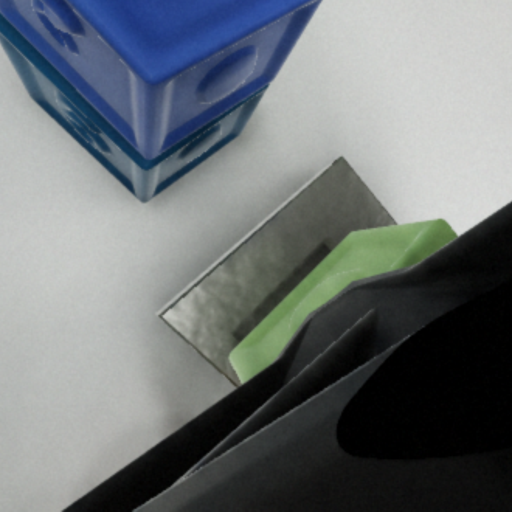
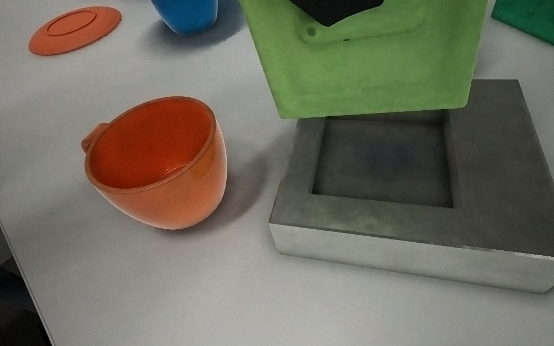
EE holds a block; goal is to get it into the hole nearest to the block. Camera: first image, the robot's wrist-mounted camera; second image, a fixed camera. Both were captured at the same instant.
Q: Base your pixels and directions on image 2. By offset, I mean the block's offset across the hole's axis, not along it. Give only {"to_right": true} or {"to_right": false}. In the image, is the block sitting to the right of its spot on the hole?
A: {"to_right": false}

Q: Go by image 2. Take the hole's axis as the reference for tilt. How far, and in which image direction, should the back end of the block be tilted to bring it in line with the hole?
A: 7° to the right

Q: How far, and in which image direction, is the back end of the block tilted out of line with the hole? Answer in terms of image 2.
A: 7° to the left

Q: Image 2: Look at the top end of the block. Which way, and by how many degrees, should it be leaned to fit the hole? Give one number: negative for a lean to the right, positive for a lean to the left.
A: -7°

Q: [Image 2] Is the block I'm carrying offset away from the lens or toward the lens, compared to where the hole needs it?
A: It's offset away from the lens.

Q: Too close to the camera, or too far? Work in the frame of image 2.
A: Too far.
